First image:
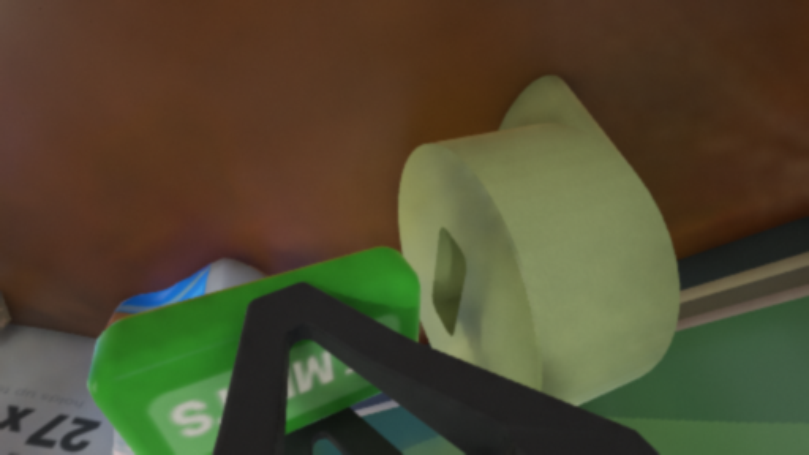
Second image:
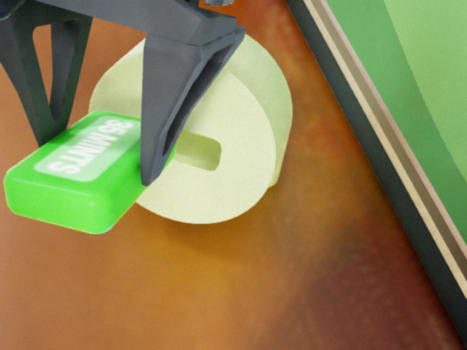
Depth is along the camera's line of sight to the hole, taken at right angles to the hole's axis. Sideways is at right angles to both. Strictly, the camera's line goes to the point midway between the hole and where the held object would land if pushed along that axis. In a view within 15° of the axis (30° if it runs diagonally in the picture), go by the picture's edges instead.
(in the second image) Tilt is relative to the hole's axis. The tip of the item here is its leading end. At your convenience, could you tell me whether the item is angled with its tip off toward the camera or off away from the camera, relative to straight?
Away
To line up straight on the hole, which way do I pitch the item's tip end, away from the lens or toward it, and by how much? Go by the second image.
Toward the lens, 3°
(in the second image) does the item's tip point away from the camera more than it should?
yes
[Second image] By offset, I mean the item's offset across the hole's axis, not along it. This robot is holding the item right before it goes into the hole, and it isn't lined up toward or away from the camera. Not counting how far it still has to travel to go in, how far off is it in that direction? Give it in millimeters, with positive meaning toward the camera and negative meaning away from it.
+8.9 mm
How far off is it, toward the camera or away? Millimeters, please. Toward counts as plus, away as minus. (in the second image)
+8.9 mm
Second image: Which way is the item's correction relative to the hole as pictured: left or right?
Right
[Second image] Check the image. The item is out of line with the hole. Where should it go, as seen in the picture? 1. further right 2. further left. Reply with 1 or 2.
1
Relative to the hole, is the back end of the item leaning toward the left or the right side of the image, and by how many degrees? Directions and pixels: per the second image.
Toward the left side, 5 degrees
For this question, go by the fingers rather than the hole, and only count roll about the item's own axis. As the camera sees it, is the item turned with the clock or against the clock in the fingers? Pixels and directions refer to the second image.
against
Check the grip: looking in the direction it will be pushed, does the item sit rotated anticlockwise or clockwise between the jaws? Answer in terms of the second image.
It sits rotated anticlockwise between the jaws.
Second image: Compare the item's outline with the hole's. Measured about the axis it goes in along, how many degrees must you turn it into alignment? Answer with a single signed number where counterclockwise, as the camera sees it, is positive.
-7 degrees
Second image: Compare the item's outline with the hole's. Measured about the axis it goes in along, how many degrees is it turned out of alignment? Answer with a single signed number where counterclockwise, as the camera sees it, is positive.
+7 degrees
